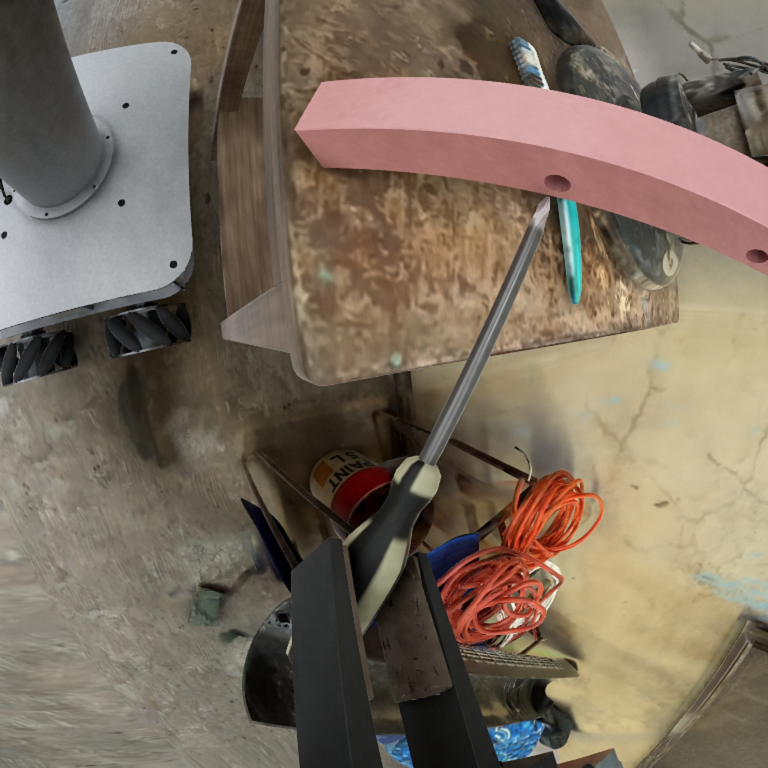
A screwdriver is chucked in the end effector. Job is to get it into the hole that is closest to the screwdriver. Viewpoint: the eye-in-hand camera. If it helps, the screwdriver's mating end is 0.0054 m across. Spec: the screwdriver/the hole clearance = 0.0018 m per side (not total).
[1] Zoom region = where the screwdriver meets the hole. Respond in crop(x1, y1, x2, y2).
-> crop(480, 150, 610, 280)
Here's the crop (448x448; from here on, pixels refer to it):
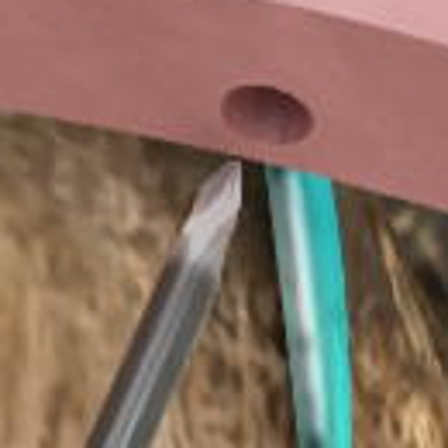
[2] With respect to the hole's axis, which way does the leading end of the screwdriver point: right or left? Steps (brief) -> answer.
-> Leading end at [235, 163]
30 mm back along its center line: [127, 424]
If it were straight, that would be at [181, 441]
The difference has a component of 57.4 px left
At about 11.51 px/mm, that's 57.4 / 11.51 = 5.0 mm
Its rear end leans asin(5.0 / 30) = 10° that way, so its leading end points right
Final answer: right
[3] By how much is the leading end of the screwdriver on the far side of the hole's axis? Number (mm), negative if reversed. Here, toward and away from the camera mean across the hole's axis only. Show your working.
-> Leading end at [235, 163], hole at [266, 115]
Gap along the axis ≈ 4.1 mm
Pushed straight in, it lands at [241, 130]
Its miss has a component of 20.2 px away from the camera
Scale that way ≈ 6.13 px/mm
Offset = 20.2 / 6.13 = 3.3 mm
Final answer: 3.3
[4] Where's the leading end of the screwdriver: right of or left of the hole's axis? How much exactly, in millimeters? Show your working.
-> Leading end at [235, 163], hole at [266, 115]
Gap along the axis ≈ 4.1 mm
Pushed straight in, it lands at [241, 130]
Its miss has a component of 23.1 px left
Scale that way ≈ 10.56 px/mm
Offset = 23.1 / 10.56 = 2.2 mm
Final answer: 2.2 mm left
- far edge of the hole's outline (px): [262, 142]
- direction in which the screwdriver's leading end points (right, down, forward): [0.44, -0.90, -0.04]
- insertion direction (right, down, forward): [0.30, -0.95, 0.02]
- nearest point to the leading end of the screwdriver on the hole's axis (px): [261, 148]
